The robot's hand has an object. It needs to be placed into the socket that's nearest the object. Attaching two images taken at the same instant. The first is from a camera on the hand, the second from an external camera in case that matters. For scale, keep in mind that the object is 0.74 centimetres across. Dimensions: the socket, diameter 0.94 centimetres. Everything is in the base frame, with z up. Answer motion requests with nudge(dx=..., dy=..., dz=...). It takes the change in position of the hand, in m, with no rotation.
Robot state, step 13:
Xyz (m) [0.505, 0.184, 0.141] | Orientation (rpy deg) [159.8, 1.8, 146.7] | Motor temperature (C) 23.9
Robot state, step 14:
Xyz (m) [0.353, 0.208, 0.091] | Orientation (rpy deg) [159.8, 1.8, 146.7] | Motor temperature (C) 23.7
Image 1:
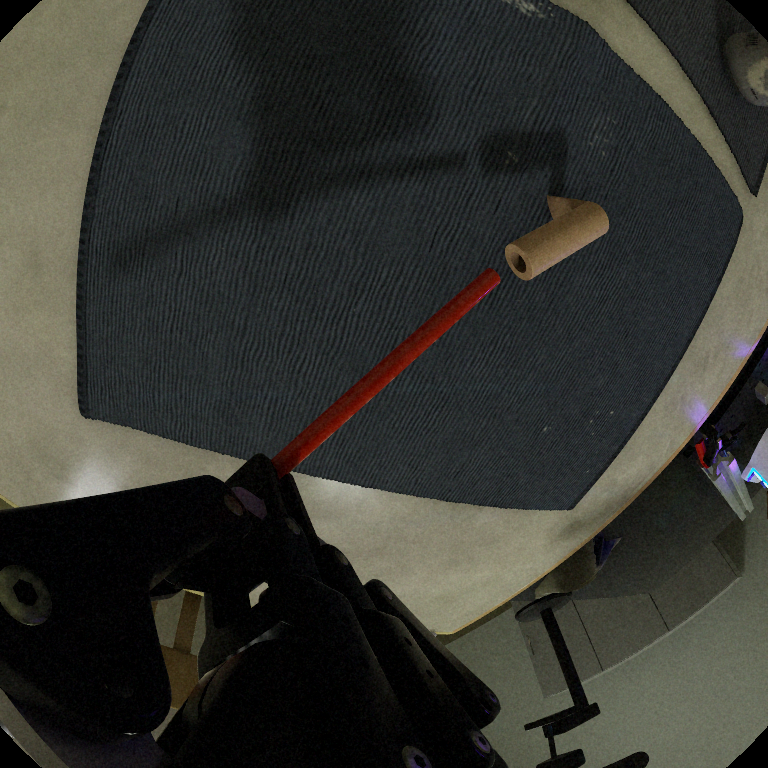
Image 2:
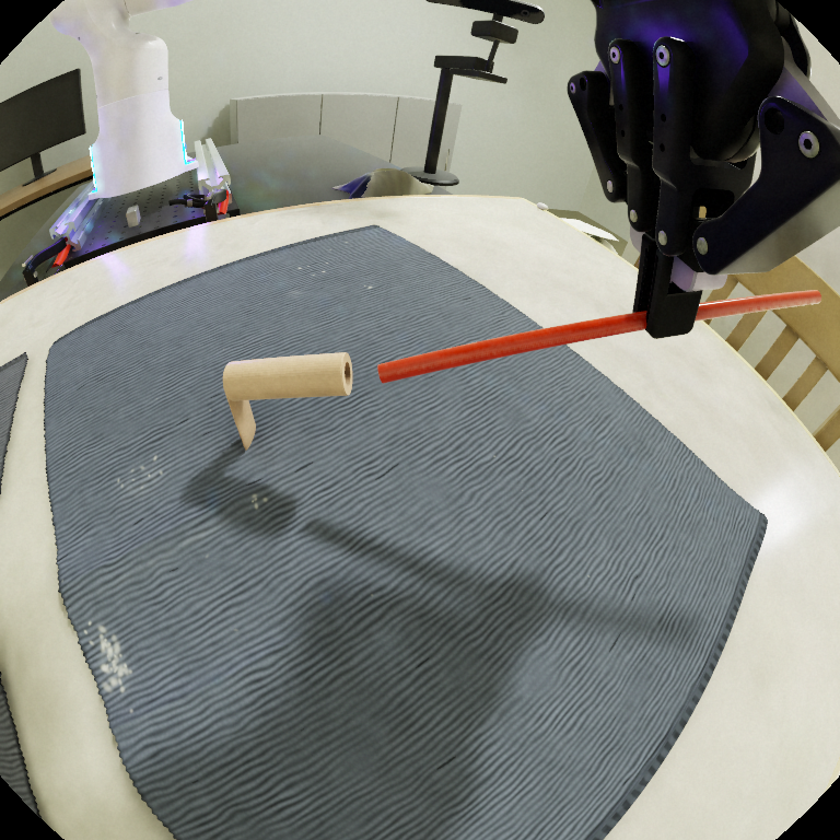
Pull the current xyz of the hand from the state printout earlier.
[0.353, 0.208, 0.091]
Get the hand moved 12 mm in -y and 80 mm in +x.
nudge(dx=0.080, dy=-0.012, dz=0.000)
